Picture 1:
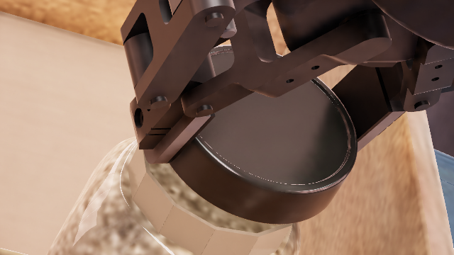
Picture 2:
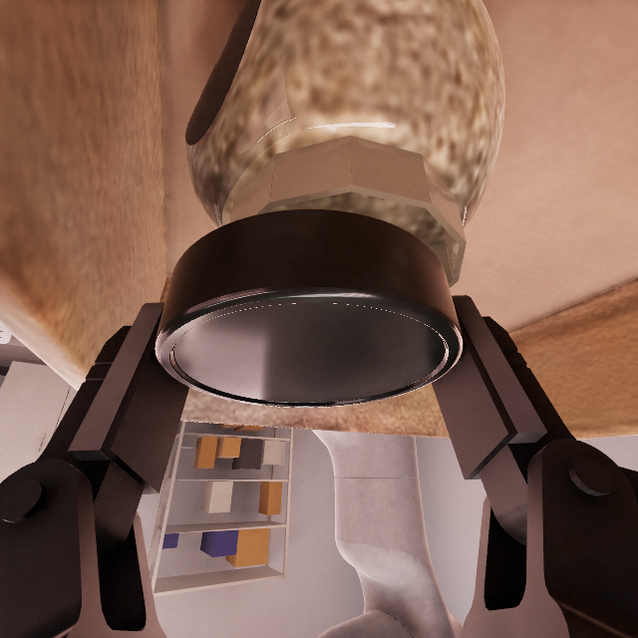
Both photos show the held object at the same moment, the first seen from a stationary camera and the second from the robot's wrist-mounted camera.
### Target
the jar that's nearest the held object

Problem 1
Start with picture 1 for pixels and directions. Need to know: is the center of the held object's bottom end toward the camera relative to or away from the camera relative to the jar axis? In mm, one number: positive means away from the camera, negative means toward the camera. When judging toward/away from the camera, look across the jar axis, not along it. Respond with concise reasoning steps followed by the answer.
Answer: Picture 1: leading end at (248, 148), jar at (223, 169)
Picture 2: leading end at (310, 309), jar at (342, 280)
Let g be the gap along the axis, d the offset away from picture 1's camera, and s the offset to the right in picture 1
s ≈ 3.8 mm
In picture 1 it looks 10.2 mm out along the axis: 0.78 g + 0.62 d = 10.2
In picture 2 it looks -8.2 mm across the axis (right is positive): -0.73 d - 0.68 s = -8.2
Solving: g = 7.0 mm, d = 7.7 mm
Answer: 7.7
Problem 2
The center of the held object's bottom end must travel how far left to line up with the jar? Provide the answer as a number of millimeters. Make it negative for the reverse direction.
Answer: 3.8
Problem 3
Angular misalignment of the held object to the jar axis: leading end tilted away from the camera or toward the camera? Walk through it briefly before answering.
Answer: Leading end at (248, 148)
10 mm back along its center line: (259, 128)
If it were straight, that would be at (260, 126)
The difference has a component of 1.2 px toward the camera
At about 1.8 px/mm, that's 1.2 / 1.8 = 0.7 mm
Its back end leans asin(0.7 / 10) = 4° that way, so its leading end points away from the camera
Answer: Away
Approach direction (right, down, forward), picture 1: [-0.37, 0.71, 0.60]
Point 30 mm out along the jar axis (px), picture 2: (345, 399)
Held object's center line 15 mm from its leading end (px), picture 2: (311, 365)
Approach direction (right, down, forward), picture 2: [0.01, -0.90, 0.44]
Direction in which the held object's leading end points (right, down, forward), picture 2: [-0.02, -0.87, 0.49]
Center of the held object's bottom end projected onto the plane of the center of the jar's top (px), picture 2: (311, 286)
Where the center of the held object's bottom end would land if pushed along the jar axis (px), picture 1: (240, 162)
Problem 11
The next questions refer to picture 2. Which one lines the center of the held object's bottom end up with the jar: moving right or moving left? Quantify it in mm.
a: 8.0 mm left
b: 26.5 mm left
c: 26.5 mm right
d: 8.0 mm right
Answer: d
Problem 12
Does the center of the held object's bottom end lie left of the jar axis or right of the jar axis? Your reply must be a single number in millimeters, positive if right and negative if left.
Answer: -8.0
